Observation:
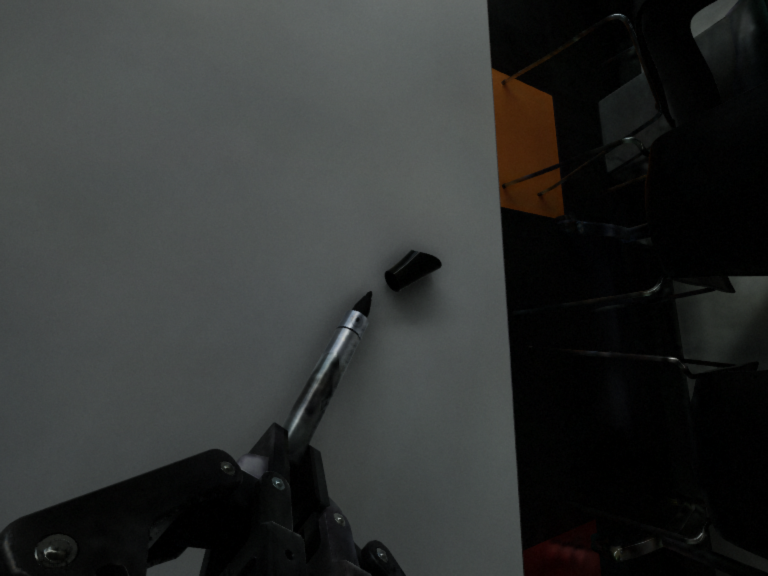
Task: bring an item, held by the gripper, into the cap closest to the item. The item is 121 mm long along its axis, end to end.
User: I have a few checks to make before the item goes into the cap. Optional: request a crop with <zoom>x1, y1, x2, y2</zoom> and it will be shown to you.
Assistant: <zoom>330, 240, 430, 340</zoom>
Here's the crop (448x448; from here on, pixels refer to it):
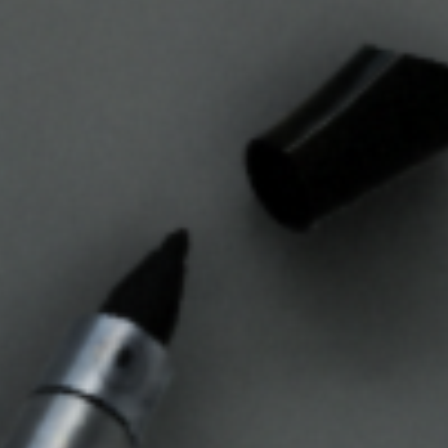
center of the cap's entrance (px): (278, 185)
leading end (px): (184, 230)
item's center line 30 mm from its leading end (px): (100, 389)
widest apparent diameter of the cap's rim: 92 px
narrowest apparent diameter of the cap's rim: 44 px
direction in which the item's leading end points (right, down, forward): [0.34, -0.69, 0.64]
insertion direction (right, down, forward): [0.76, -0.46, 0.46]
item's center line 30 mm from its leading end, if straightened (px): (11, 334)
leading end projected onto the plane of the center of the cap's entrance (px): (271, 178)
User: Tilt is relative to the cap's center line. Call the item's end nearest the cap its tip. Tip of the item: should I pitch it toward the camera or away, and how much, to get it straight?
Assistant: Toward, 17°
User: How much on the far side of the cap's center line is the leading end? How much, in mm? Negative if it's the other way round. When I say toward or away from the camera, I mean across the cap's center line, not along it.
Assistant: 1
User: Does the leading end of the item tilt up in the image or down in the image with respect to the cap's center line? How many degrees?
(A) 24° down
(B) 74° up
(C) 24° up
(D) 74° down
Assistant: C
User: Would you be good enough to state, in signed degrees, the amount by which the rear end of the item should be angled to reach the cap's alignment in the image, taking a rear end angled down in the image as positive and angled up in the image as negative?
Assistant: -24°
